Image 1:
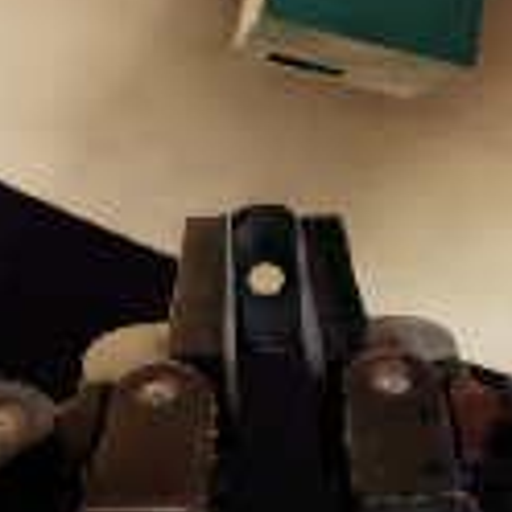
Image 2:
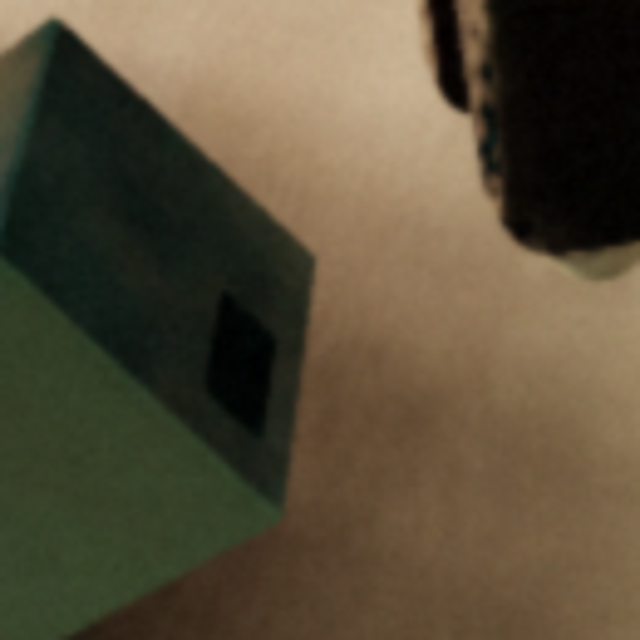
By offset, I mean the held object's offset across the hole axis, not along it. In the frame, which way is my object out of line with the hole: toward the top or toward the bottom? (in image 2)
bottom

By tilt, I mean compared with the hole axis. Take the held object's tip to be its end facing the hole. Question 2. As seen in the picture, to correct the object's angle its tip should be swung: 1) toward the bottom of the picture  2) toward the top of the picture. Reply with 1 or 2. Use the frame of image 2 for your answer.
2

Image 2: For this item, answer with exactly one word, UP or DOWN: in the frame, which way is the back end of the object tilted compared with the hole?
UP

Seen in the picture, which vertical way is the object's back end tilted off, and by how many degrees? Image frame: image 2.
Up, 8°

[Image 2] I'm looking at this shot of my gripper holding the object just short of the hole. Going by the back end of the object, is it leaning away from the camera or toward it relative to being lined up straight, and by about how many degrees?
Away from the camera, 12°

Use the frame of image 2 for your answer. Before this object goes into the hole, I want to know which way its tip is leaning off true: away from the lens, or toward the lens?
Toward the lens

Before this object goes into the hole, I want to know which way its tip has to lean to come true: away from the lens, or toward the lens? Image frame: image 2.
Away from the lens
